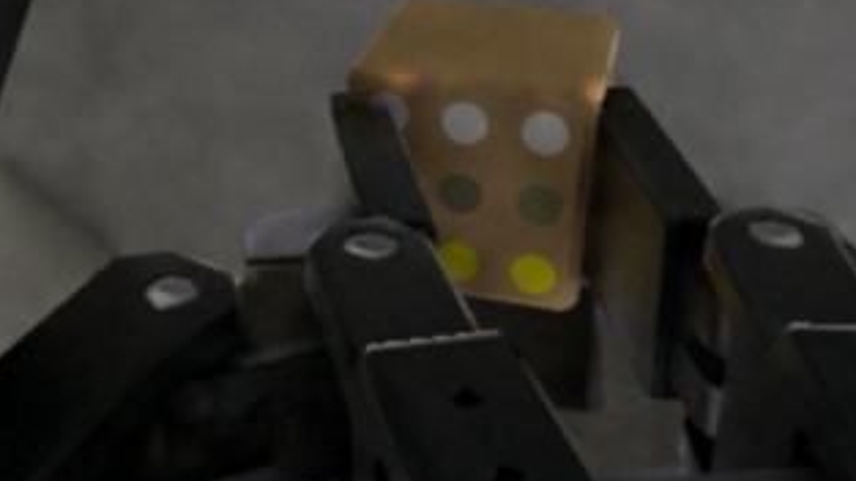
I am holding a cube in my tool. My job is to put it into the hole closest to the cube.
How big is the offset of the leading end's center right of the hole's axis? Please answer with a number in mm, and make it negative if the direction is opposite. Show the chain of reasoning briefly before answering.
Leading end at (476, 242), hole at (484, 334)
Gap along the axis ≈ 15.6 mm
Pushed straight in, it lands at (470, 341)
Its miss has a component of 13.2 px left
Scale that way ≈ 7.34 px/mm
Offset = 13.2 / 7.34 = 1.8 mm
Final answer: -1.8
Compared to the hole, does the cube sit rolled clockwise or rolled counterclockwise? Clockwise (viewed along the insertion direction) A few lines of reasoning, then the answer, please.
Across its leading end, its midline runs from (371, 225) to (587, 259)
Matched to the hole, that would run from (368, 232) to (588, 251)
So it's rolled about 8° clockwise
Final answer: Clockwise
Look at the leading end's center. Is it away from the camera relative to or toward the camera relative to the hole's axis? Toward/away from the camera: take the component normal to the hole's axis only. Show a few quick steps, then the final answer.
Leading end at (476, 242), hole at (484, 334)
Gap along the axis ≈ 15.6 mm
Pushed straight in, it lands at (470, 341)
Its miss has a component of 9.1 px toward the camera
Scale that way ≈ 3.93 px/mm
Offset = 9.1 / 3.93 = 2.3 mm
Final answer: Toward
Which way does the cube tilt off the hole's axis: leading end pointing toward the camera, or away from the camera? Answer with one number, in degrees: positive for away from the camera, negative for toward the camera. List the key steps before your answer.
Leading end at (476, 242)
20 mm back along its center line: (485, 105)
If it were straight, that would be at (485, 104)
The difference has a component of 1.4 px toward the camera
At about 3.03 px/mm, that's 1.4 / 3.03 = 0.5 mm
Its back end leans asin(0.5 / 20) = 1° that way, so its leading end points away from the camera
Final answer: 1
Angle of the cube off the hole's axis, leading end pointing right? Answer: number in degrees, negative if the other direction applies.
0
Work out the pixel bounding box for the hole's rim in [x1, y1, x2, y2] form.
[357, 267, 605, 413]
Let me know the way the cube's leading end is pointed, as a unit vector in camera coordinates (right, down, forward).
[0.01, 0.92, 0.40]
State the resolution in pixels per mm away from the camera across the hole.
3.9
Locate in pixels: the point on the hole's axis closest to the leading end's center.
(490, 234)
